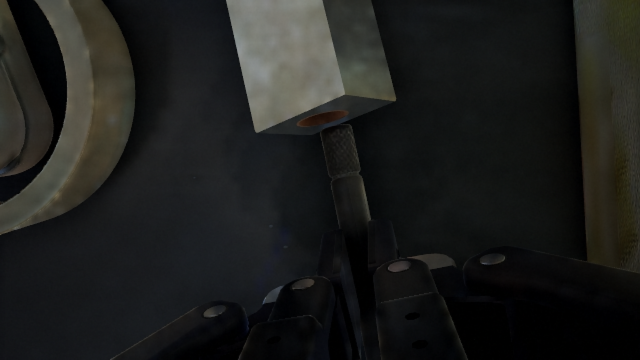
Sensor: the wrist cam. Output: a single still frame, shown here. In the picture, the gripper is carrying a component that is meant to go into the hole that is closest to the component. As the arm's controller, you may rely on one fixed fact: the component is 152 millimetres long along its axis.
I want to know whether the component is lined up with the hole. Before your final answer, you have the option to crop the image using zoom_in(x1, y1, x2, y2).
zoom_in(230, 60, 420, 250)
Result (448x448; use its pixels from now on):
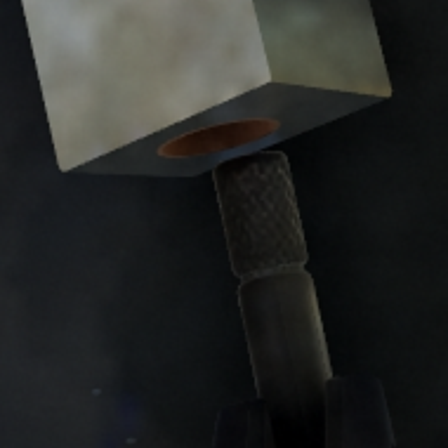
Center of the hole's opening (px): (218, 138)
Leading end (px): (248, 158)
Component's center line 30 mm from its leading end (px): (298, 402)
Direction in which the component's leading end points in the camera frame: [-0.20, -0.98, 0.07]
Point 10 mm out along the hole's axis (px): (238, 221)
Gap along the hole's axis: 1 mm
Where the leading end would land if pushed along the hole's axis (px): (246, 147)

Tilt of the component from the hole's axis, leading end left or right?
Right

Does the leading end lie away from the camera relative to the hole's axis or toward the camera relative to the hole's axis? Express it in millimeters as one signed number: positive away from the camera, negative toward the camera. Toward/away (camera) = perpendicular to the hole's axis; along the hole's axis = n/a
8

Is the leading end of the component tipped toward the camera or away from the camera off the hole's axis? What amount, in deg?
Toward, 4°
